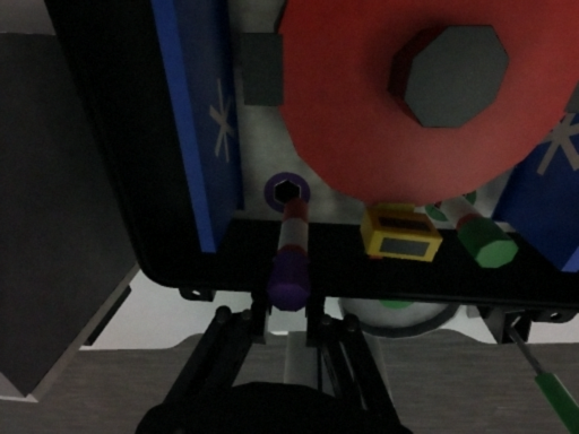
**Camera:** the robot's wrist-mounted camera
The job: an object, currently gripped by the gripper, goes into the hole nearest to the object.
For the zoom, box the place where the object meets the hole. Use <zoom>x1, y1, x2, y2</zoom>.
<zoom>250, 130, 370, 250</zoom>
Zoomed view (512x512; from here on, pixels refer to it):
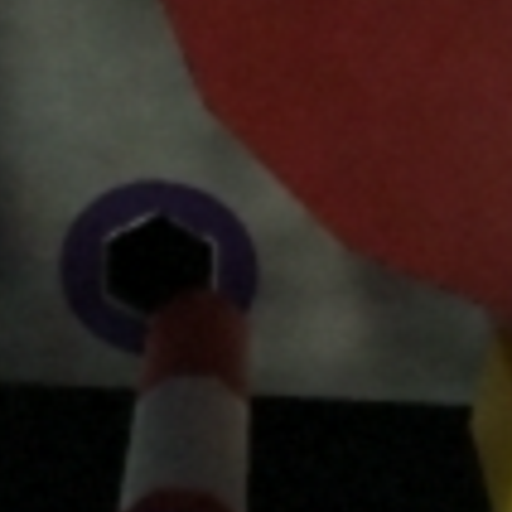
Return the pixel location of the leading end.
(203, 306)
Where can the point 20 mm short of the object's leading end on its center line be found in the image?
(196, 375)
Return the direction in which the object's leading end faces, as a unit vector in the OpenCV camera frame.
[0.07, -0.55, 0.83]
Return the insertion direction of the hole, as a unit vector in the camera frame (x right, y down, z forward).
[0.07, -0.53, 0.85]
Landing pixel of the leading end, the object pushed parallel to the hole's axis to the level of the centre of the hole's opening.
(204, 290)
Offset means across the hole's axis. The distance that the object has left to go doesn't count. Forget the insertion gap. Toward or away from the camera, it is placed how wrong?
Too far away from the camera
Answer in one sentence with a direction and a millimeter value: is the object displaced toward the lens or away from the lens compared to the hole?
It is displaced 1.9 mm away from the lens.
